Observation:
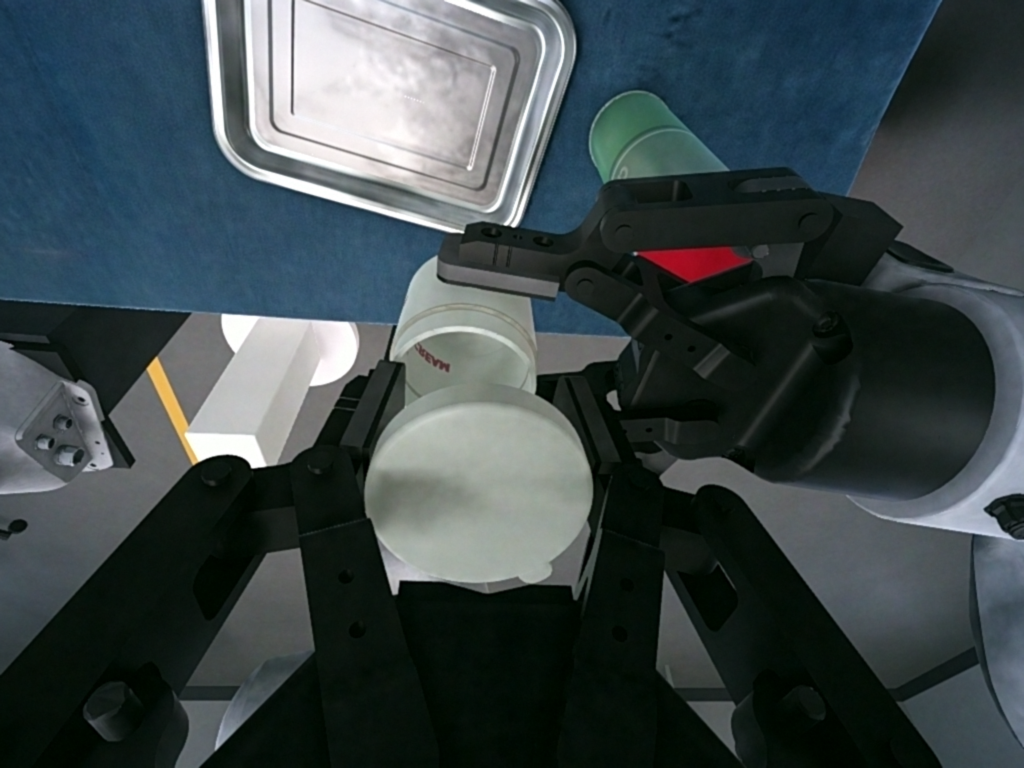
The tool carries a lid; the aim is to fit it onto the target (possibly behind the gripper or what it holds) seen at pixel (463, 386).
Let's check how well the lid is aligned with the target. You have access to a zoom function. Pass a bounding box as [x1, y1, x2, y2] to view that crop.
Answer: [240, 90, 690, 540]
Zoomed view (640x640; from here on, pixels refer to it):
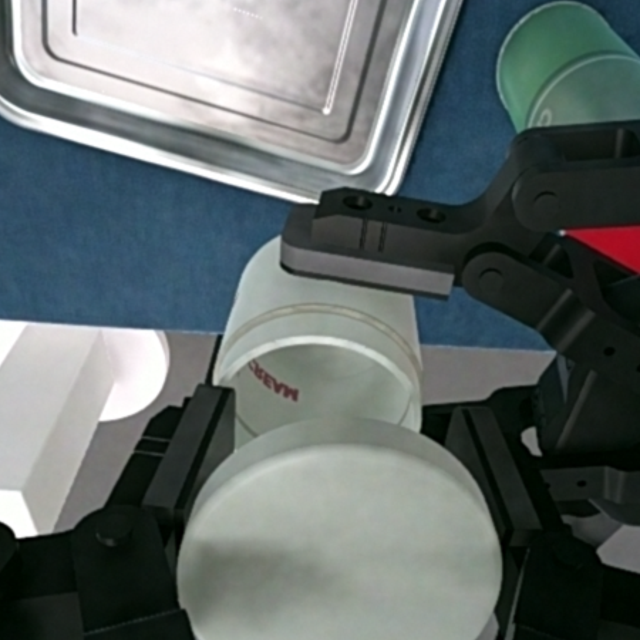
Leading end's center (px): (341, 549)

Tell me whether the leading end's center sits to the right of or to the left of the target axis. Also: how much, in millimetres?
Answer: Right, 6.1 mm

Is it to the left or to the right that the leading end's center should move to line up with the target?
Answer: Left
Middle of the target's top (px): (317, 421)

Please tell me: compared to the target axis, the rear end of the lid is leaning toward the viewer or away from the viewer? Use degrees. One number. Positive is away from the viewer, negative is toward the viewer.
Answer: -15.0

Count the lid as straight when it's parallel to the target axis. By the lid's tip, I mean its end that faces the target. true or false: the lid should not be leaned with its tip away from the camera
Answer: true
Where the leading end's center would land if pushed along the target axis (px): (346, 412)

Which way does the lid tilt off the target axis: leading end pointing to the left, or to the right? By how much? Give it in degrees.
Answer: Left, 1.5°

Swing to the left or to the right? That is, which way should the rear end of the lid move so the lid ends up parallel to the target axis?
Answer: Left
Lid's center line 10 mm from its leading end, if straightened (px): (340, 598)
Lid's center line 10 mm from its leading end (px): (342, 587)
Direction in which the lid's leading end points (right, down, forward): [-0.07, -0.46, 0.89]

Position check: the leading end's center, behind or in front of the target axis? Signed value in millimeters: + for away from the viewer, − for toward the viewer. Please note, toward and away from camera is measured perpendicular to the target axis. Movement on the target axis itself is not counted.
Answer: -3.1
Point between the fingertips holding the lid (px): (342, 439)
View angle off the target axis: 42.7°
